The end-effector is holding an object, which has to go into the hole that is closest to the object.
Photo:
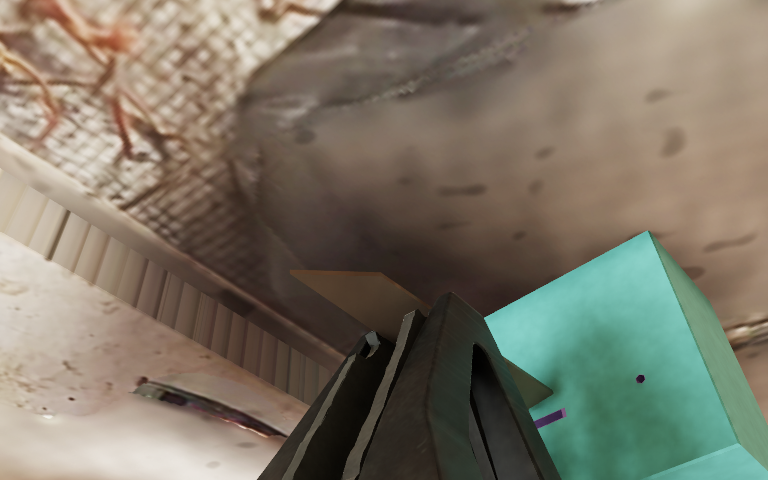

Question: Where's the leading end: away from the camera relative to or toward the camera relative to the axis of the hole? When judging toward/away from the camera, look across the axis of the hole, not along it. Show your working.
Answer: Leading end at (529, 406), hole at (535, 425)
Gap along the axis ≈ 1.6 mm
Pushed straight in, it lands at (533, 409)
Its miss has a component of 10.2 px away from the camera
Scale that way ≈ 3.87 px/mm
Offset = 10.2 / 3.87 = 2.6 mm
So: away
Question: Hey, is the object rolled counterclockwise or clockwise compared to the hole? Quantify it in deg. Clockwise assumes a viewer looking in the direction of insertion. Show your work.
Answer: Across its leading end, its midline runs from (506, 420) to (553, 391)
Matched to the hole, that would run from (506, 417) to (554, 394)
So it's rolled about 7° counterclockwise
So: 7° counterclockwise
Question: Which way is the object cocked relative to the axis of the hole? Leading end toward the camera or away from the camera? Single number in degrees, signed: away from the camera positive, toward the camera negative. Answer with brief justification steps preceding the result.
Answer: If it were straight, the object would be seen about 40° from end-on
It's seen about 39° from end-on
Its rear end leans 40 - 39 = 1° toward the camera, so its leading end points away from the camera
So: 1
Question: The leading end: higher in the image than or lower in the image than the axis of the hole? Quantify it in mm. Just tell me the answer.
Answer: 2.5 mm higher
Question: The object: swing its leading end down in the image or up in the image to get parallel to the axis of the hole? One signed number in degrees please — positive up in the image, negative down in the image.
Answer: -2
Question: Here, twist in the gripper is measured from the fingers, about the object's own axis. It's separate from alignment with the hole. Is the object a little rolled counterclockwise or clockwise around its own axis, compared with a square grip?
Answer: counterclockwise
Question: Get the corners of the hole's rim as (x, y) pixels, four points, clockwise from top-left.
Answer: (508, 432), (561, 409), (563, 417), (510, 440)
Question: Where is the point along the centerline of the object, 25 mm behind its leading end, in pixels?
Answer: (457, 359)
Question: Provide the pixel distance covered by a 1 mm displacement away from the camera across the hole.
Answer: 3.9
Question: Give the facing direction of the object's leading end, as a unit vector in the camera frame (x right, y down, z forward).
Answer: [0.66, 0.49, 0.57]
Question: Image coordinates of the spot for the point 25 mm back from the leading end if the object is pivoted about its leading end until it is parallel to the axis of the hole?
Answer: (458, 353)
